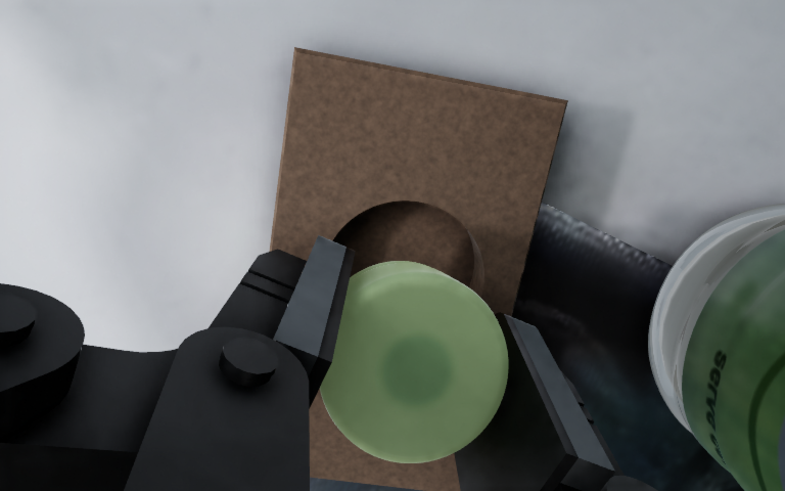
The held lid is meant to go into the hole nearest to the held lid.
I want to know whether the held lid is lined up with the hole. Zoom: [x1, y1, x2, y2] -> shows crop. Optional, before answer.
[240, 80, 640, 480]
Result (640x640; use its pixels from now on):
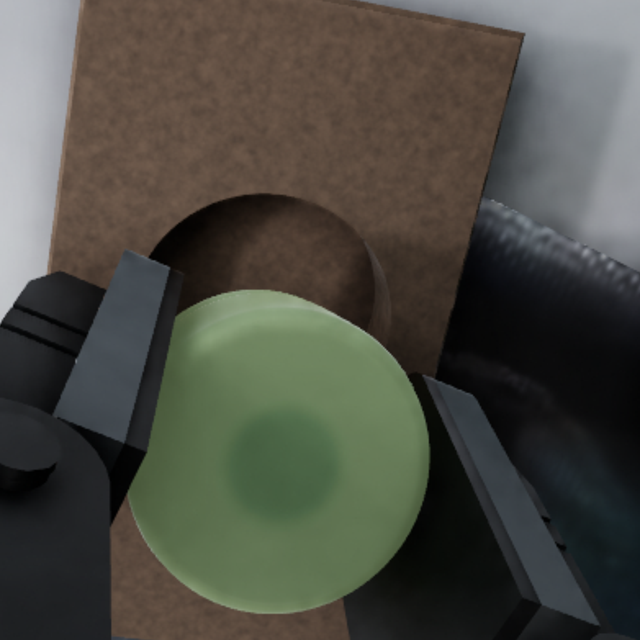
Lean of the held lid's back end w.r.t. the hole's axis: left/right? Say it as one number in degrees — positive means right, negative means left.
7
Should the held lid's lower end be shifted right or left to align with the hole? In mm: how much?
right, 2.8 mm
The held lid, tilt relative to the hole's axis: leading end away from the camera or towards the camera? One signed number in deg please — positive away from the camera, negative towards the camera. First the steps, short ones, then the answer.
Leading end at (254, 419)
10 mm back along its center line: (269, 443)
If it were straight, that would be at (259, 465)
The difference has a component of 18.8 px towards the camera
At about 8.99 px/mm, that's 18.8 / 8.99 = 2.1 mm
Its back end leans asin(2.1 / 10) = 12° that way, so its leading end points away from the camera
Answer: 12
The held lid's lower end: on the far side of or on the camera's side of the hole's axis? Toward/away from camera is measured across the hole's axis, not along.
far side
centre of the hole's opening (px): (261, 322)
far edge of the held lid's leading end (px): (278, 544)
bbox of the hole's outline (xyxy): [131, 194, 390, 439]
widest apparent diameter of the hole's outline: 261 px
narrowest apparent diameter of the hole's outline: 244 px
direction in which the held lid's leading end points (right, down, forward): [-0.14, -0.05, 0.99]
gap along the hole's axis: 19.0 mm
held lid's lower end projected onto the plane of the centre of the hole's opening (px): (245, 355)
